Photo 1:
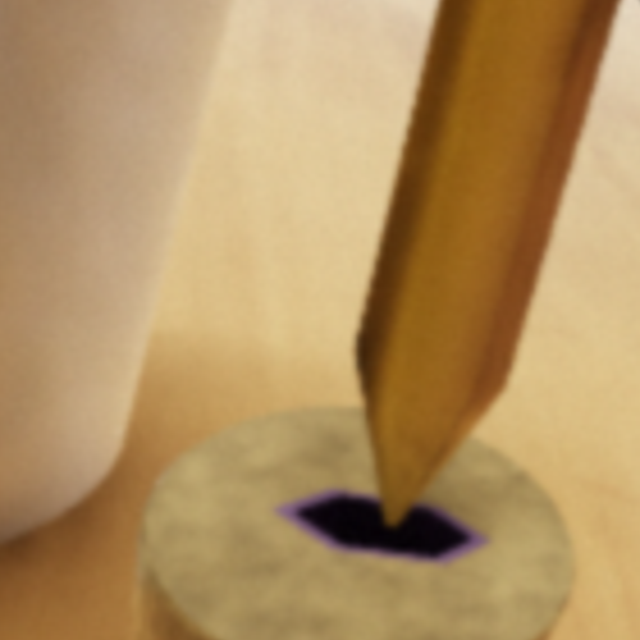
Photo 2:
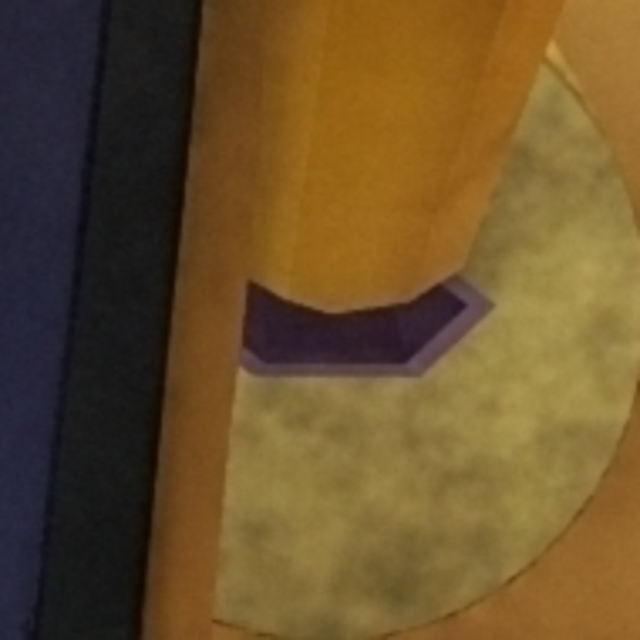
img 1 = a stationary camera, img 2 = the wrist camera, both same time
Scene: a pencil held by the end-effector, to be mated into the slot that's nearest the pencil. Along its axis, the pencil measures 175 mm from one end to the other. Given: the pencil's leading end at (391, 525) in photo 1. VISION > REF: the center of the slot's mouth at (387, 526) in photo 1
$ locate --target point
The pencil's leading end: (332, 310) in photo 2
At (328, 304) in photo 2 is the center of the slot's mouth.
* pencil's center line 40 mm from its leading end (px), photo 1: (511, 79)
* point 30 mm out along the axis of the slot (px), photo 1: (472, 240)
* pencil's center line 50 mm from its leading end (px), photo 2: (368, 138)
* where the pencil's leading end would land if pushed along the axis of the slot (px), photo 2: (331, 308)
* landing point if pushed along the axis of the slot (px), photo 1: (389, 528)
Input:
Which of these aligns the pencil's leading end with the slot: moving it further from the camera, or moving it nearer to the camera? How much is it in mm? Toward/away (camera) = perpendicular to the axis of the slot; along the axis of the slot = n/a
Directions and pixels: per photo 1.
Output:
further, 0.2 mm
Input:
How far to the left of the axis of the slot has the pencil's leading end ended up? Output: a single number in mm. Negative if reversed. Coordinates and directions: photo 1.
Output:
-0.2
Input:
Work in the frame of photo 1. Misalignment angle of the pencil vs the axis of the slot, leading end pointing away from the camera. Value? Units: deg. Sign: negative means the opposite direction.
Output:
-18
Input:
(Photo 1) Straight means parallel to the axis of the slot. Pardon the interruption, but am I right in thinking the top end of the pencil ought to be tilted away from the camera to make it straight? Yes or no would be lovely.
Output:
No
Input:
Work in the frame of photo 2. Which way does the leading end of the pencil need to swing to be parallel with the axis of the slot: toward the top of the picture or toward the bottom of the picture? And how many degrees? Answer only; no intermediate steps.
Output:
up, 18 deg
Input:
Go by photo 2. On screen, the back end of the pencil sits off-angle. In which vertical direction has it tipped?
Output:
Up
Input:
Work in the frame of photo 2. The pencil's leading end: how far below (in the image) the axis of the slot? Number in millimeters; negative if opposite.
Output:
0.2
